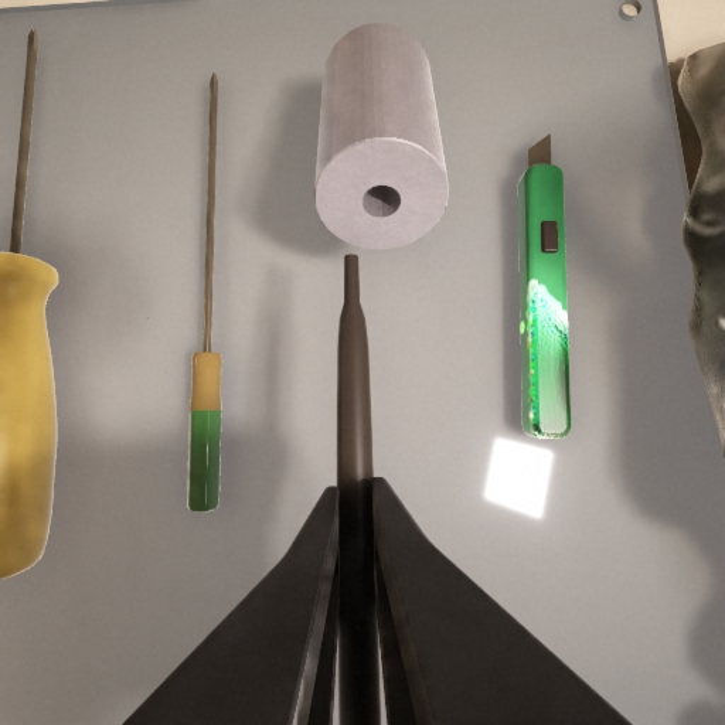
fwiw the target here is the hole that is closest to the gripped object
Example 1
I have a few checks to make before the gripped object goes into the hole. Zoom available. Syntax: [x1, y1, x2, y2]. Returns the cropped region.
[250, 130, 460, 340]
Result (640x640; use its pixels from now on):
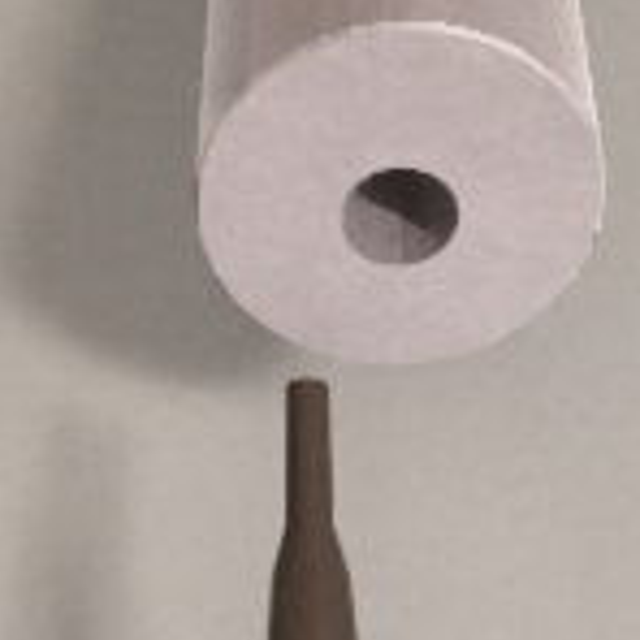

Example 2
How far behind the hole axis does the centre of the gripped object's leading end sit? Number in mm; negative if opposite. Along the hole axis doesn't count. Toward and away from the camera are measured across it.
7.7

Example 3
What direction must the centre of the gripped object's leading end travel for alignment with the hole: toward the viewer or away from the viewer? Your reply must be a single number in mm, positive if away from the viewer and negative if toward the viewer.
-7.7

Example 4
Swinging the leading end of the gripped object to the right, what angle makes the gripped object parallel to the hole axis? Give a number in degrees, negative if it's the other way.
1

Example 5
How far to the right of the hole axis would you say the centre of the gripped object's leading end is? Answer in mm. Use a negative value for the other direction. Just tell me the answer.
-8.4

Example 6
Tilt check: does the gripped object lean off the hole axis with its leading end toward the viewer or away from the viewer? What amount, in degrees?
18 degrees toward
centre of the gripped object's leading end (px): (307, 388)
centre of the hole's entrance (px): (399, 218)
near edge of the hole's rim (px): (400, 167)
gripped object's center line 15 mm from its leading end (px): (310, 547)
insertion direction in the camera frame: [-0.01, -0.86, 0.51]
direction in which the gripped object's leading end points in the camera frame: [-0.02, -0.98, 0.21]
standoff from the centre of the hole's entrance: 12.8 mm
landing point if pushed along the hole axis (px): (308, 287)
